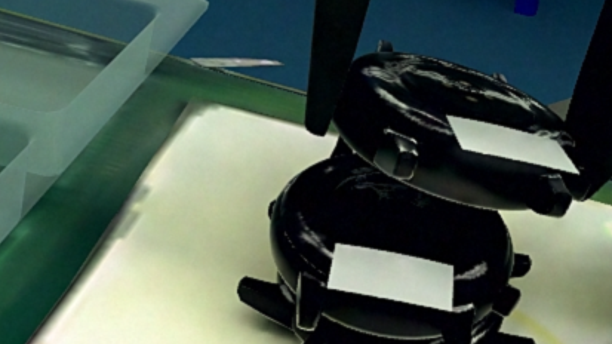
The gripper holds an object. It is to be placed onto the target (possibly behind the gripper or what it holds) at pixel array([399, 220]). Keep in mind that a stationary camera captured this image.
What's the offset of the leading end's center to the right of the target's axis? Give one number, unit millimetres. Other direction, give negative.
4.7
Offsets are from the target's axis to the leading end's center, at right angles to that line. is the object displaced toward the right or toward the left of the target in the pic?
toward the right
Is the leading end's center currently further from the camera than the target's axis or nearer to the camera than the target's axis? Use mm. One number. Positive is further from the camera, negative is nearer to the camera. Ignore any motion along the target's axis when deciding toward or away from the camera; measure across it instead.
11.5
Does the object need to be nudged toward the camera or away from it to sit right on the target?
Toward it
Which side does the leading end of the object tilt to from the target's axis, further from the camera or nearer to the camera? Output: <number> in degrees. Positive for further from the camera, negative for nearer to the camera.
-10
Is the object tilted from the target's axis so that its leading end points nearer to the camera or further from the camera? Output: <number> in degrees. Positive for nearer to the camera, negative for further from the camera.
10
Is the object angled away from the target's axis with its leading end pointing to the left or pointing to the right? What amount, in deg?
left, 5°
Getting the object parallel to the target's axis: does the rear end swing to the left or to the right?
left
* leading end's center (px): (445, 152)
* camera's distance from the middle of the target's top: 13.8 cm
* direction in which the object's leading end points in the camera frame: [-0.30, 0.83, 0.47]
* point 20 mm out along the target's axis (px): (424, 123)
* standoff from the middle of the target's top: 8.9 mm
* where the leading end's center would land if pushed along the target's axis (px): (434, 191)
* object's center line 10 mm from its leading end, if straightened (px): (458, 103)
